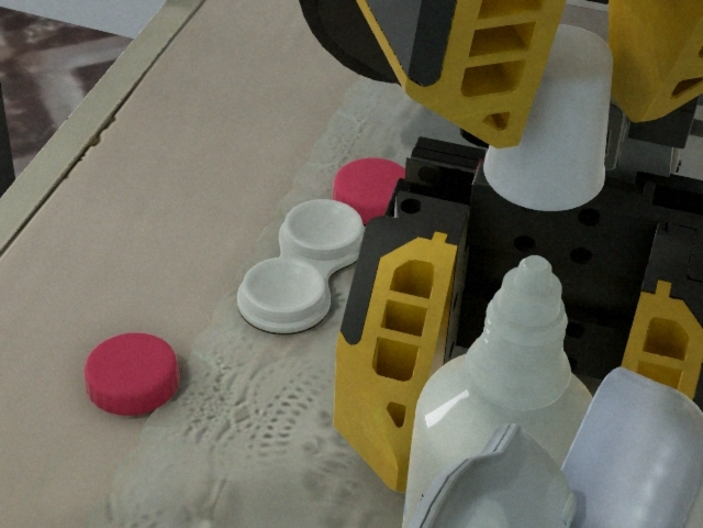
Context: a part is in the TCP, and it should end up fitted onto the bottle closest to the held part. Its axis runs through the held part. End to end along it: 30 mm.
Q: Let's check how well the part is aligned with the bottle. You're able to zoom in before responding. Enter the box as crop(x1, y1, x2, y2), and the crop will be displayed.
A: crop(340, 10, 690, 360)
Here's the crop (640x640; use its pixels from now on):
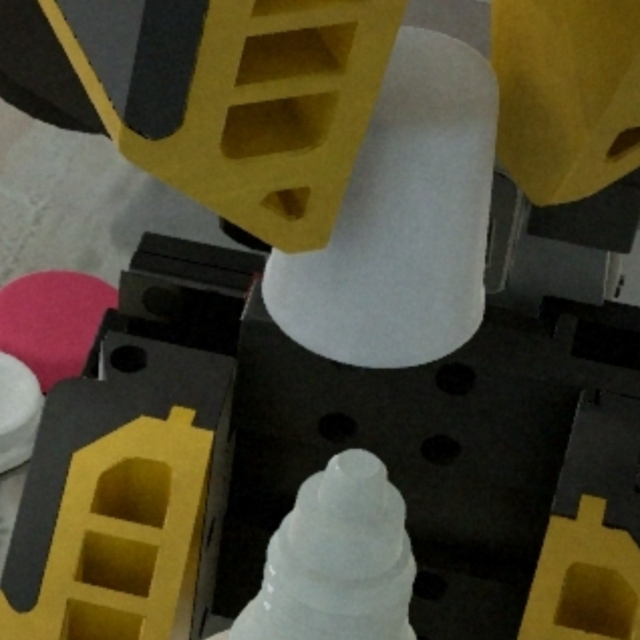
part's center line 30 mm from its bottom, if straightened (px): (406, 74)
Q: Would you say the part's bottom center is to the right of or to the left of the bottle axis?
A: left
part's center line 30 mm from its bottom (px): (404, 74)
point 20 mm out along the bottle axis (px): (379, 329)
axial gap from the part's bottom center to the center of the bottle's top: 22 mm
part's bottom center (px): (372, 299)
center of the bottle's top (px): (358, 463)
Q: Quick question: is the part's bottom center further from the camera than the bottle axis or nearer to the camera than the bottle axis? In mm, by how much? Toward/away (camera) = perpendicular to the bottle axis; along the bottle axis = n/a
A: further, 3 mm
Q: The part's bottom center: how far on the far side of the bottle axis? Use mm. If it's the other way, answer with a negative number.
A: 3
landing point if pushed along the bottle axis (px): (349, 446)
